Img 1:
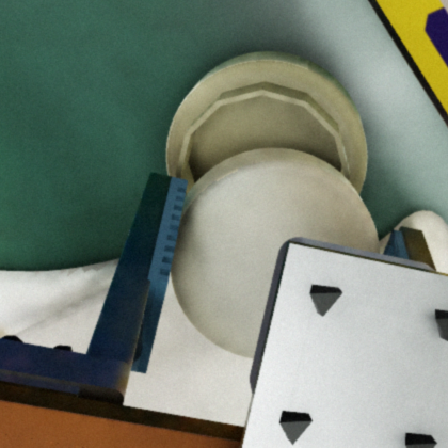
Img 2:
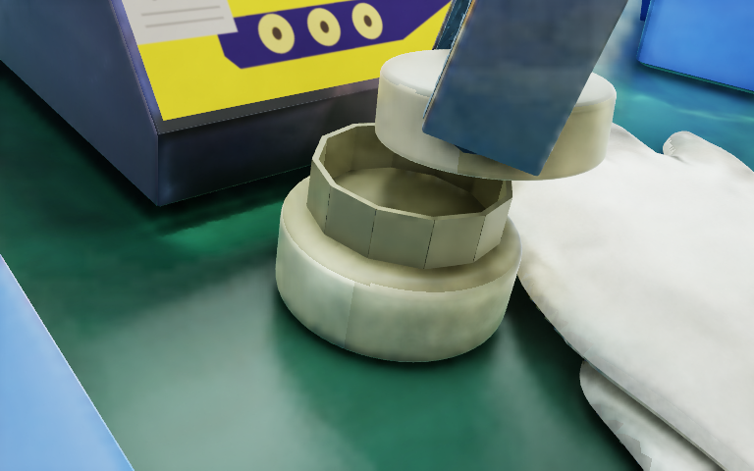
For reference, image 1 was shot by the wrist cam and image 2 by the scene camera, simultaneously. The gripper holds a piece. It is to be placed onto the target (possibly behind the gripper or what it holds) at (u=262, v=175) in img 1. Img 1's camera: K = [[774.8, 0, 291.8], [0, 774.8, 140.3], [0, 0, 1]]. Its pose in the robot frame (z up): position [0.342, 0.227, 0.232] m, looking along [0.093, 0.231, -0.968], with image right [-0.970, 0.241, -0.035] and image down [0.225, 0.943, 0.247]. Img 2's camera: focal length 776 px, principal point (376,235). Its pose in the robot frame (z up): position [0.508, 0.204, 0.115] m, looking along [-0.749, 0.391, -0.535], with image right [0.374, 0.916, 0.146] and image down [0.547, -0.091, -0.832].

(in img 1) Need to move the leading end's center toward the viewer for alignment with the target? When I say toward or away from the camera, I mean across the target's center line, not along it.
Yes
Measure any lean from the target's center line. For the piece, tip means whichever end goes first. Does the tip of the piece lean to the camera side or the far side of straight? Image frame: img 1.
It leans to the far side, by 5°.
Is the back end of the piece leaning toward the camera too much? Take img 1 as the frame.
Yes
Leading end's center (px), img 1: (271,244)
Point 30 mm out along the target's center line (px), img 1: (252,213)
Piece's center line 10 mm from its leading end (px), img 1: (275,256)
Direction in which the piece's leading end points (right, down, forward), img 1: [-0.10, -0.19, 0.98]
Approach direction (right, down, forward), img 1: [0.04, -0.25, 0.97]
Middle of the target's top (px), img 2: (414,165)
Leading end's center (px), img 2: (488,140)
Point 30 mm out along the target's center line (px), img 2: (439,36)
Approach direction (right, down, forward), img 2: [-0.15, 0.83, 0.53]
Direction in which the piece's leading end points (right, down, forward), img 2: [-0.07, 0.90, 0.43]
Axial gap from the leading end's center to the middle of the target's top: 6 mm
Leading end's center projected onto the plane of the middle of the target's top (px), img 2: (482,164)
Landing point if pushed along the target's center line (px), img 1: (273,235)
